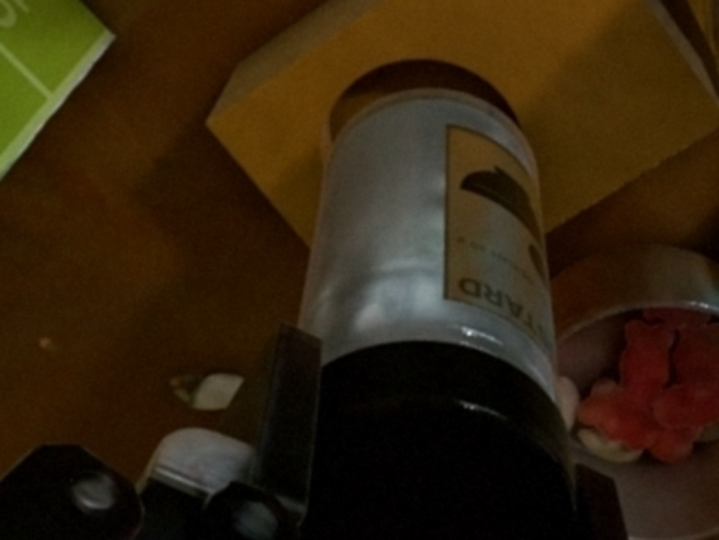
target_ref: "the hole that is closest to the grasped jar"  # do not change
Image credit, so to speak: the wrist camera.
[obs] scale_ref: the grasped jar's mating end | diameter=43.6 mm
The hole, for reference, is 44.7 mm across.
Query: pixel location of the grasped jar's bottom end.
(431, 177)
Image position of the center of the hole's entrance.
(422, 154)
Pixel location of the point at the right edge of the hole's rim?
(523, 166)
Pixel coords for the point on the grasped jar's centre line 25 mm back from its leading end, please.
(428, 249)
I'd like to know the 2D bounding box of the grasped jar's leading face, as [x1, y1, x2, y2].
[327, 85, 535, 261]
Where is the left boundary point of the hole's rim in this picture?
(320, 142)
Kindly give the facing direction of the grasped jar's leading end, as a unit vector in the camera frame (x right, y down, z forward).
[0.01, -0.46, 0.89]
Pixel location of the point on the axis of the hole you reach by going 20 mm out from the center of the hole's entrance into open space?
(417, 195)
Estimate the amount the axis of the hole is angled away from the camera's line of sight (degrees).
25
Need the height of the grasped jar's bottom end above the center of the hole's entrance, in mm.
16
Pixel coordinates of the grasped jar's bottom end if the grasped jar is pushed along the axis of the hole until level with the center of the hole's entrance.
(434, 145)
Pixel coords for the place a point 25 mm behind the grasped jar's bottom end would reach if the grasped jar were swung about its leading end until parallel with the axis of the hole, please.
(424, 235)
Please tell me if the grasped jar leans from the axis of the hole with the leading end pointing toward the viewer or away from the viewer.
Toward
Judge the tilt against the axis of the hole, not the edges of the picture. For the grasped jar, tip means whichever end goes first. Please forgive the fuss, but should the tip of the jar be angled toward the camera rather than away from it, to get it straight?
No
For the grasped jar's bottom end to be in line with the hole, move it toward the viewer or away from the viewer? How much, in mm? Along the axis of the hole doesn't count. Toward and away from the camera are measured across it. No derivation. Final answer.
2 mm away
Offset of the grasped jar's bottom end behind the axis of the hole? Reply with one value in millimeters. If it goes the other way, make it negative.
-2
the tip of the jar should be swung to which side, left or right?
right
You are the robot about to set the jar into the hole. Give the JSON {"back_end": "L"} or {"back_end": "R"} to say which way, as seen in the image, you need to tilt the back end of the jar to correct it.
{"back_end": "L"}
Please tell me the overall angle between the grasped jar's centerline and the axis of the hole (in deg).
7
